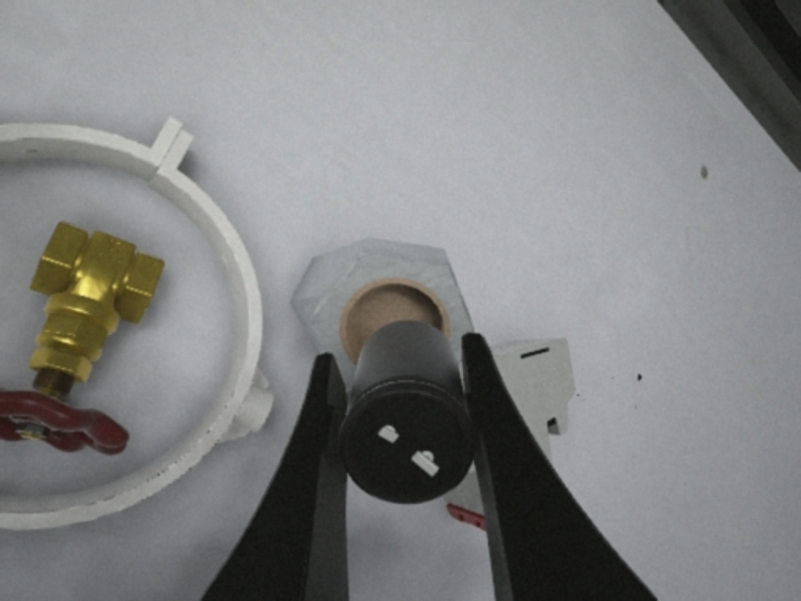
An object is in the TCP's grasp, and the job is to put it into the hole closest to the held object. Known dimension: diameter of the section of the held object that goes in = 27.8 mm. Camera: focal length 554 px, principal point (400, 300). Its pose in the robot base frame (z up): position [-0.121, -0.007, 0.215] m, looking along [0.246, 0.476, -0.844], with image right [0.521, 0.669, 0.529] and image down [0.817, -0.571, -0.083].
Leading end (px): (407, 364)
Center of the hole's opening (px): (394, 330)
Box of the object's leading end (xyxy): [359, 318, 456, 408]
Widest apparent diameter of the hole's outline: 98 px
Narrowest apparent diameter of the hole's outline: 92 px
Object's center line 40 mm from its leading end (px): (407, 438)
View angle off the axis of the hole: 21°
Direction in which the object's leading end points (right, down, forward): [0.02, -0.29, 0.96]
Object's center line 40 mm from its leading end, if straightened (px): (406, 441)
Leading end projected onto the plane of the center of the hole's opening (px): (408, 340)
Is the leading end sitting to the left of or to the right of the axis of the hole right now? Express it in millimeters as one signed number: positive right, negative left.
4.3
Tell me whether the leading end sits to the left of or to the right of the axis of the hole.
Right
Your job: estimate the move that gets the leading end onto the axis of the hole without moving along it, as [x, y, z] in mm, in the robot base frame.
[-4.9, -1.5, -1.3]
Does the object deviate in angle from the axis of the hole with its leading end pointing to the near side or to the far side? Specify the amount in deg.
Far side, 1°
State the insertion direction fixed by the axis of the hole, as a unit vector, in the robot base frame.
[0.00, 0.64, -0.77]
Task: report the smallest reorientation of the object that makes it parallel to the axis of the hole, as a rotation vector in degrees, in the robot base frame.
[1, 0, 0]
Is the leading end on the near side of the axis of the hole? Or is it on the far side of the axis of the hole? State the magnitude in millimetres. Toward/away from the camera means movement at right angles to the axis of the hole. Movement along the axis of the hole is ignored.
Far side, 2.9 mm
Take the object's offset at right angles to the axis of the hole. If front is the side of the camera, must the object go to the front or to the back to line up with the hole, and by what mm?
To the front, 2.9 mm.
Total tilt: 1°
